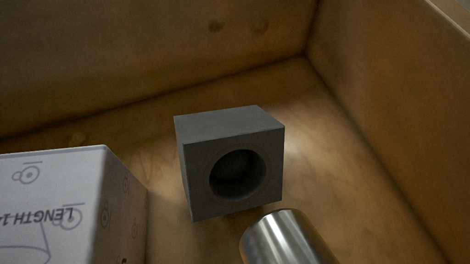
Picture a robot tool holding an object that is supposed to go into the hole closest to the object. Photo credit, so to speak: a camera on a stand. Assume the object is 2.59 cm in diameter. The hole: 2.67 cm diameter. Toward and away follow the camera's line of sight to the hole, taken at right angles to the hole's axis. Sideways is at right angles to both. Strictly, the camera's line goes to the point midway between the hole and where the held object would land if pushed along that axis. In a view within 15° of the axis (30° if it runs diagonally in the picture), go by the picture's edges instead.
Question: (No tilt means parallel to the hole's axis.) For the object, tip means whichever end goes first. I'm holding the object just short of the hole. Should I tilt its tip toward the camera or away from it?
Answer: Away from the camera.
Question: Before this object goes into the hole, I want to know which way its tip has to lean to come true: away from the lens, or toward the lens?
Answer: Away from the lens
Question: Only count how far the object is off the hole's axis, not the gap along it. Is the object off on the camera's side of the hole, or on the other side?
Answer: the other side
